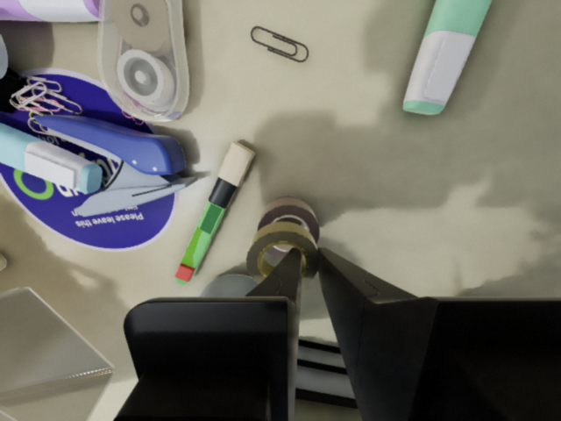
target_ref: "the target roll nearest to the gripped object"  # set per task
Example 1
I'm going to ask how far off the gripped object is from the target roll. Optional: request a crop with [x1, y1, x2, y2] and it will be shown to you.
[200, 150, 350, 300]
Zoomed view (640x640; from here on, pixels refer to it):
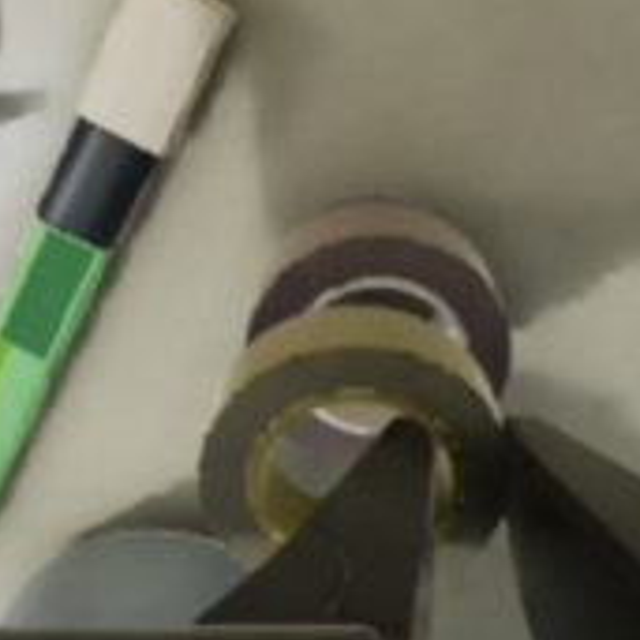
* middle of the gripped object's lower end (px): (354, 433)
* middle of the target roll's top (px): (377, 360)
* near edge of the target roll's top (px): (373, 234)
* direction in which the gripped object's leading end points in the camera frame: [0.00, -0.37, 0.93]
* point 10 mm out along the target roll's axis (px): (380, 394)
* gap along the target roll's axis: 19.3 mm
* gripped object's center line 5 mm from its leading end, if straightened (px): (354, 455)
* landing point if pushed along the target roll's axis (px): (353, 361)
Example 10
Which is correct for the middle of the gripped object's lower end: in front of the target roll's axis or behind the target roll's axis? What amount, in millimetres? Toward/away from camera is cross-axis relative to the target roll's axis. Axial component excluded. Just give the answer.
behind, 0.1 mm
